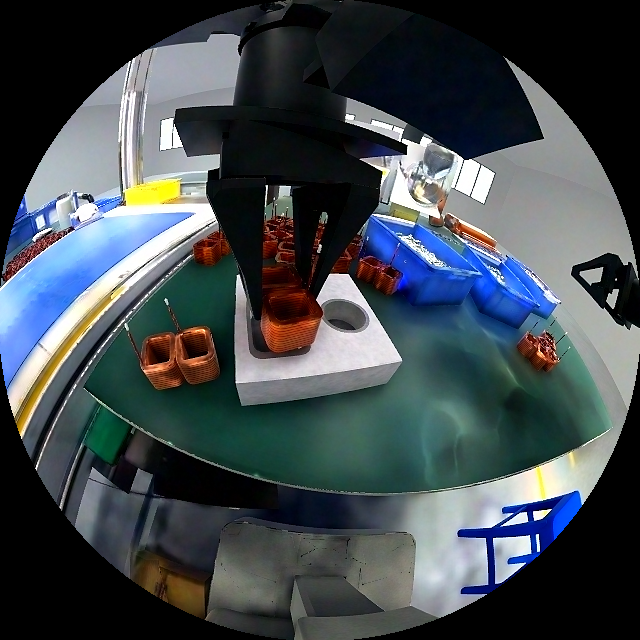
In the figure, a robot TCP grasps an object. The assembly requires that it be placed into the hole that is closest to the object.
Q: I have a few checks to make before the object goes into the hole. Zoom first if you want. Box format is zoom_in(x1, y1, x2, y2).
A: zoom_in(200, 180, 430, 410)
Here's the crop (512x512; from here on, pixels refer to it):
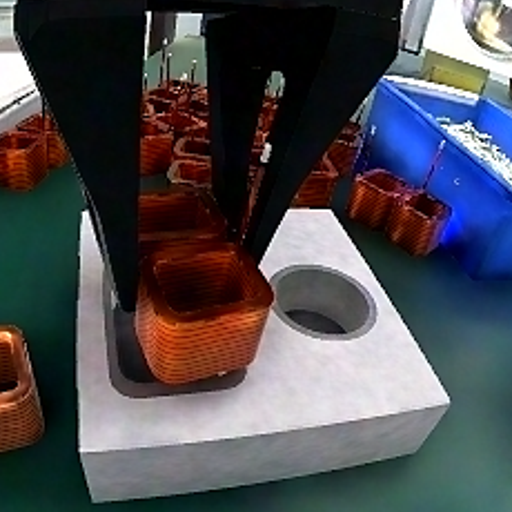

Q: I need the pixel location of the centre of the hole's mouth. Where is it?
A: (165, 307)

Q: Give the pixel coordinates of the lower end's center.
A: (178, 304)

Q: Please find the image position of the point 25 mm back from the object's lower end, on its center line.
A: (186, 234)

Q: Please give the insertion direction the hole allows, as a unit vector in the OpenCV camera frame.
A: [-0.17, 0.73, 0.66]

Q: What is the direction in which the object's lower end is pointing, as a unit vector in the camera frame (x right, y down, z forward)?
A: [-0.20, 0.69, 0.70]

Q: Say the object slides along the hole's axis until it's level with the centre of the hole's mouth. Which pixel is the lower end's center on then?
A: (177, 315)

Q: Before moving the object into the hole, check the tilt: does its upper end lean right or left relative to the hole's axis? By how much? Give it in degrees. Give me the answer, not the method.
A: 2 degrees right

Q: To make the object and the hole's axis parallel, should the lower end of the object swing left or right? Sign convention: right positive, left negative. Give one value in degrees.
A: +2

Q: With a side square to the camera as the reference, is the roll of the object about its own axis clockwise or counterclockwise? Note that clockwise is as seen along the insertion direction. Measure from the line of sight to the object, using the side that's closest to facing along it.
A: Counterclockwise

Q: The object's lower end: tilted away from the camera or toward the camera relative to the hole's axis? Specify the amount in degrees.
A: 3 degrees away

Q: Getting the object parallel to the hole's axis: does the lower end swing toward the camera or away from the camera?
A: Toward

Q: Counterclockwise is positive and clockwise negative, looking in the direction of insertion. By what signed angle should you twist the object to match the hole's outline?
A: -11°

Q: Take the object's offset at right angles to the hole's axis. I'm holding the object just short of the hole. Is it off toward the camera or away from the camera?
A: It's off toward the camera.

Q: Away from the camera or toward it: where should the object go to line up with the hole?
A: Away from it
